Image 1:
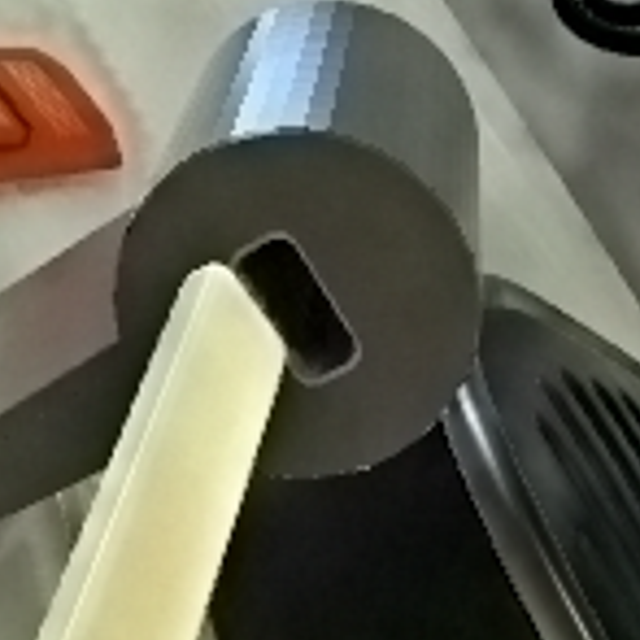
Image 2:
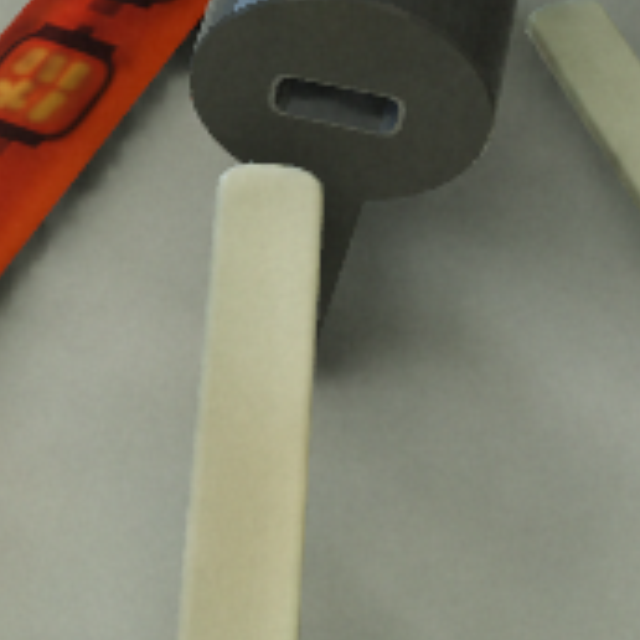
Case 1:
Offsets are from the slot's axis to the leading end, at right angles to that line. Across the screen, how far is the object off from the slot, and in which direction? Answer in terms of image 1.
4 mm to the left

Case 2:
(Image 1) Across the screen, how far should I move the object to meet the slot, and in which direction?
4 mm to the right

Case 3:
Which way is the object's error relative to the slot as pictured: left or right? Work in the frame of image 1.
Left

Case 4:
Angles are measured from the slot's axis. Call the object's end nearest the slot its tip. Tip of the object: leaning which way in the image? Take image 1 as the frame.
Right

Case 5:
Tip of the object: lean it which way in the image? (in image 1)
Left

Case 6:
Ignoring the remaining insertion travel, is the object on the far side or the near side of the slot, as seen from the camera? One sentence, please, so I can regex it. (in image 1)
It is on the near side.

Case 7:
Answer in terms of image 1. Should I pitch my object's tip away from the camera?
Yes.

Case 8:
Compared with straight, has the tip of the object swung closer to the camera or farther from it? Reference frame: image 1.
closer
